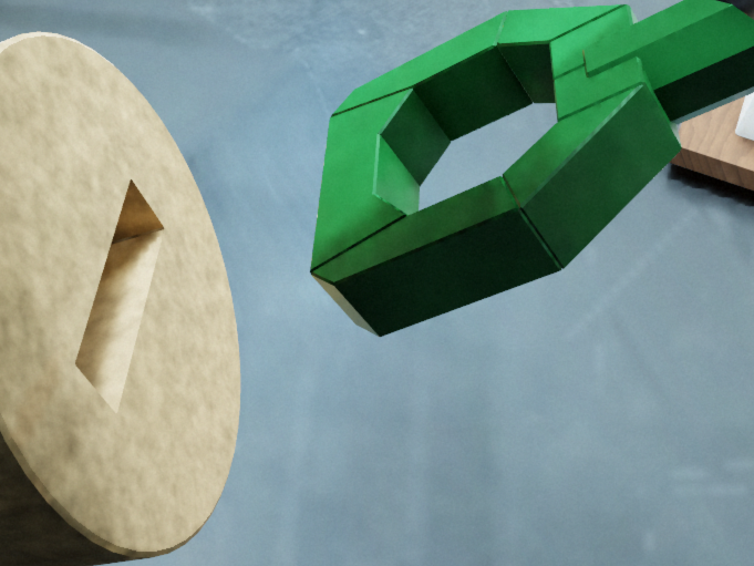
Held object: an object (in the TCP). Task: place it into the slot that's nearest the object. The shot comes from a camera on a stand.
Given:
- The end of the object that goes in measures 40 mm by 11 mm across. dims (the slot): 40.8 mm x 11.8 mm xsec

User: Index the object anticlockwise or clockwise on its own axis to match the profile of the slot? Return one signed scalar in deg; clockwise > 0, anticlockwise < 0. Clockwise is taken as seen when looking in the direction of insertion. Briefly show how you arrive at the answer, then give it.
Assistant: Across its leading end, its midline runs from [319, 189] to [362, 241]
Matched to the slot, that would run from [319, 189] to [362, 241]
So it's rolled about 0°
Answer: 0
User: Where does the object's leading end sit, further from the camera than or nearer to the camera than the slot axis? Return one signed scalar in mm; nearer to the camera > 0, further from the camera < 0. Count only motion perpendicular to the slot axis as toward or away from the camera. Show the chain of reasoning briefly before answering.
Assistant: Leading end at [341, 215], slot at [124, 289]
Gap along the axis ≈ 38.8 mm
Pushed straight in, it lands at [103, 280]
Its miss has a component of 17.5 px nearer to the camera
Scale that way ≈ 3.19 px/mm
Offset = 17.5 / 3.19 = 5.5 mm
Answer: 5.5
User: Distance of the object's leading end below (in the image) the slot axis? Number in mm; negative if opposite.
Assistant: -2.2
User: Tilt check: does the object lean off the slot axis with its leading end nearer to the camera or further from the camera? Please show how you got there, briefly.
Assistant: If it were straight, the object would be seen about 73° from end-on
It's seen about 66° from end-on
Its rear end leans 73 - 66 = 7° nearer to the camera, so its leading end points further from the camera
Answer: further
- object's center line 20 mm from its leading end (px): [474, 156]
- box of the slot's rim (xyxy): [74, 178, 164, 414]
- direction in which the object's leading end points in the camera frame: [-0.78, 0.33, 0.54]
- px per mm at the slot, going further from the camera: 3.1
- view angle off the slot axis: 61°
